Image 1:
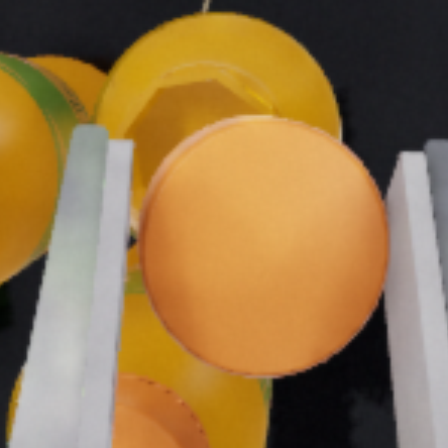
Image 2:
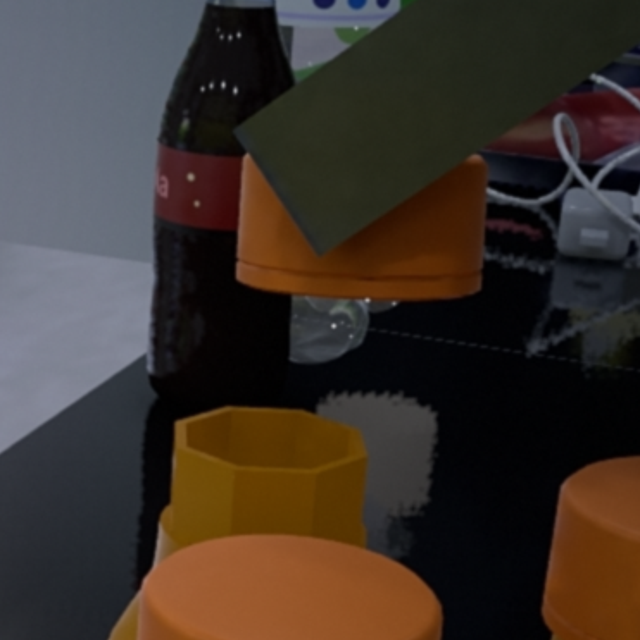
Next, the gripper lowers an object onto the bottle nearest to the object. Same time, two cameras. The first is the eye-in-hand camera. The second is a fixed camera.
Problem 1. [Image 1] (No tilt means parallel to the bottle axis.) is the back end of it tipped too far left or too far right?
right
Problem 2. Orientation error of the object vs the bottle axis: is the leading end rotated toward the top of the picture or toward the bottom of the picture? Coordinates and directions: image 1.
down
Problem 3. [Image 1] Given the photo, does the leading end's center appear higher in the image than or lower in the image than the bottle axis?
lower
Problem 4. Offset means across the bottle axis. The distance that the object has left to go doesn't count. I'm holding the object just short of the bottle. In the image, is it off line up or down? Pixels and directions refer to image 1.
down
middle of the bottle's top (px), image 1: (196, 153)
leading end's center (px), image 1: (253, 232)
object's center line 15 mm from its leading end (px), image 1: (265, 244)
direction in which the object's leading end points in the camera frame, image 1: [-0.14, 0.15, 0.98]
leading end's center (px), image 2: (357, 286)
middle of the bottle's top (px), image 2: (269, 438)
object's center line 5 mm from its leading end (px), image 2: (359, 248)
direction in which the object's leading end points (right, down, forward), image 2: [-0.03, 0.97, 0.23]
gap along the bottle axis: 19 mm
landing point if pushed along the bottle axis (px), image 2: (344, 421)
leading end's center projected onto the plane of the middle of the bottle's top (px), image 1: (259, 214)
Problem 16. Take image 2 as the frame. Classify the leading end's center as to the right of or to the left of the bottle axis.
right
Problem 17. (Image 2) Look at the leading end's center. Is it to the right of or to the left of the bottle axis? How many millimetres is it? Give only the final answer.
right, 10 mm
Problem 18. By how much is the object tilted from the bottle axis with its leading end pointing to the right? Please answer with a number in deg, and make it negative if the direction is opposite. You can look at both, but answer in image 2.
1.6
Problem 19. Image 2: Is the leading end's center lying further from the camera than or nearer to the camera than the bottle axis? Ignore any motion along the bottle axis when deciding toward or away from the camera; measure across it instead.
further
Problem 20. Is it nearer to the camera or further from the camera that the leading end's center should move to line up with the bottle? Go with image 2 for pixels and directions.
nearer
